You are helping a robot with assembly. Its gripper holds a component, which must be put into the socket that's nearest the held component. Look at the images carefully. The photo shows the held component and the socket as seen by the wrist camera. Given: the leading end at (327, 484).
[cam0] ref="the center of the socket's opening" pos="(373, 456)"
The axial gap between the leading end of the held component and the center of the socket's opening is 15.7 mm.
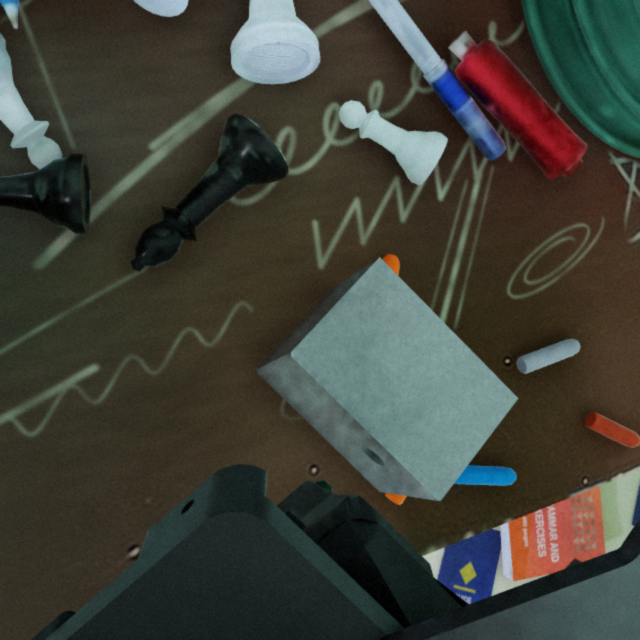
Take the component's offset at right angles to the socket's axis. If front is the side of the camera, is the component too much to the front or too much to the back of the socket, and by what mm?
Too much to the front, 4.3 mm.
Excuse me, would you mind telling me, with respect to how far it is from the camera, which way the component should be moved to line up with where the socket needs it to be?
Farther from the camera
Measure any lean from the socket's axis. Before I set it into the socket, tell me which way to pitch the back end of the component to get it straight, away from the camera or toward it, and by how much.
Toward the camera by 5.5°
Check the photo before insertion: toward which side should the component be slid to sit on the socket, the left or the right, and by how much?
The right, 4.8 mm
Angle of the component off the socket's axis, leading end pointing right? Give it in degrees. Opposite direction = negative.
1.5
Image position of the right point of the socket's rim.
(384, 465)
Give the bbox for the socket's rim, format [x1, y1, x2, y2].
[361, 446, 384, 466]
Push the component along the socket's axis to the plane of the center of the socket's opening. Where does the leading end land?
(362, 442)
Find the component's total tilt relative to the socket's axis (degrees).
5.7 degrees
